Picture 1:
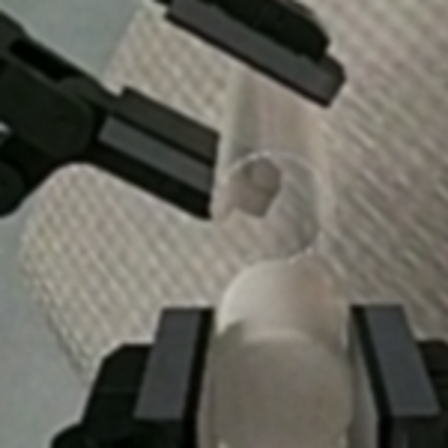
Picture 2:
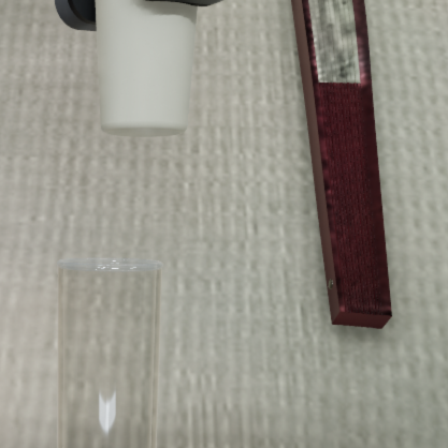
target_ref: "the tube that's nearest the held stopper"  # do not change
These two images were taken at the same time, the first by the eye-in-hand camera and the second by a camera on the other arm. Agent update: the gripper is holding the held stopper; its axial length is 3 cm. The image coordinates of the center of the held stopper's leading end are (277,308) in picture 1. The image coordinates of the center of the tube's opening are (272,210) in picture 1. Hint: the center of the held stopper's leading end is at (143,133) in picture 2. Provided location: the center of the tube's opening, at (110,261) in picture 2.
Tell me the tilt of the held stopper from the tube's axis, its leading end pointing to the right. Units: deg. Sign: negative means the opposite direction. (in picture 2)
0
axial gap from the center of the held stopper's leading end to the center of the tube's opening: 23.8 mm
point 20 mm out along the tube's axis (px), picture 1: (273,254)
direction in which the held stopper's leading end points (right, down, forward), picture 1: [0.01, -0.39, 0.92]
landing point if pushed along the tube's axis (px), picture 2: (140,260)
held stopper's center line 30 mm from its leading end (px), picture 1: (280,402)

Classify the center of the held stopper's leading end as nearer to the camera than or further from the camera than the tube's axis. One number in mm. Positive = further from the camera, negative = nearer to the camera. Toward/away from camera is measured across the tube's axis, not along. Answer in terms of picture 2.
4.3

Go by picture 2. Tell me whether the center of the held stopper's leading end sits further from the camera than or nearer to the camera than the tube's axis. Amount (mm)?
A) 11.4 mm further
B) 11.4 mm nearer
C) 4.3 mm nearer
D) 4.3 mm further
D

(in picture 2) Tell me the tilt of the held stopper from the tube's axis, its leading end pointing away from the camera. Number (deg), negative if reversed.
0

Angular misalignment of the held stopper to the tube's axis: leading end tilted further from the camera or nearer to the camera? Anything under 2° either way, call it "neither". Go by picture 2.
neither
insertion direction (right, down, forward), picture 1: [0.02, -0.40, 0.92]
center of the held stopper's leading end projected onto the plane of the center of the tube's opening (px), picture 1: (276,251)

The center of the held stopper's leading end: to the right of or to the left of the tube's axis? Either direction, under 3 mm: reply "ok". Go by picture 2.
right

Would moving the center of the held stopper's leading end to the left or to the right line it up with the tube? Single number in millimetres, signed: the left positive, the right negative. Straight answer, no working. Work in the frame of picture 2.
5.9
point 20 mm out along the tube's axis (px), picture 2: (111,151)
